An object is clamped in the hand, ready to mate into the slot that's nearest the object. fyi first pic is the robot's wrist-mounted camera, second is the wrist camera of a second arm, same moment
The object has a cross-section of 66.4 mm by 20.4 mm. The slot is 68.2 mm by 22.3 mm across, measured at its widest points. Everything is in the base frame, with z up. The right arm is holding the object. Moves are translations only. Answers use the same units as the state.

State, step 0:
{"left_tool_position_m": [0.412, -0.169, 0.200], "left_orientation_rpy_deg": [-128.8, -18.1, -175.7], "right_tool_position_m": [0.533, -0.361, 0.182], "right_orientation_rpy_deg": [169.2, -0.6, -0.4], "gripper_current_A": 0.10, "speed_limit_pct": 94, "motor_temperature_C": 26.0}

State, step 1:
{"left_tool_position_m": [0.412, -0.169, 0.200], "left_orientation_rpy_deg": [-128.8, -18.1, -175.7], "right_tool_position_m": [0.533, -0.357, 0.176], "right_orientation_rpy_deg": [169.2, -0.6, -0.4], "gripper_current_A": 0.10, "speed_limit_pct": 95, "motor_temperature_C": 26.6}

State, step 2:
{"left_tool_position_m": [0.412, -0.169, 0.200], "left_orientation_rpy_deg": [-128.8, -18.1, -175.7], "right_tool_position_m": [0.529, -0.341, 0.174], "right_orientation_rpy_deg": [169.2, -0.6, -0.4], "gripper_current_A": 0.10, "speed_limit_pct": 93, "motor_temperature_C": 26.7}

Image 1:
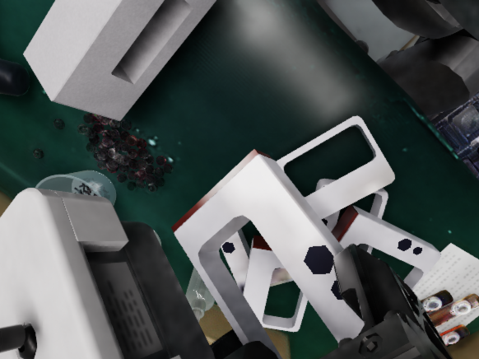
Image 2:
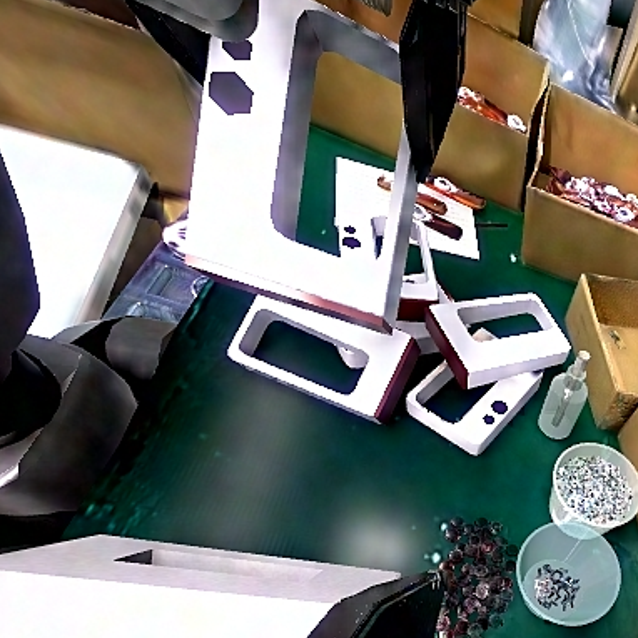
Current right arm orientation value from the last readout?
[169.2, -0.6, -0.4]
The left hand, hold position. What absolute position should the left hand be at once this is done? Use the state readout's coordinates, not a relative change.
[0.412, -0.169, 0.200]
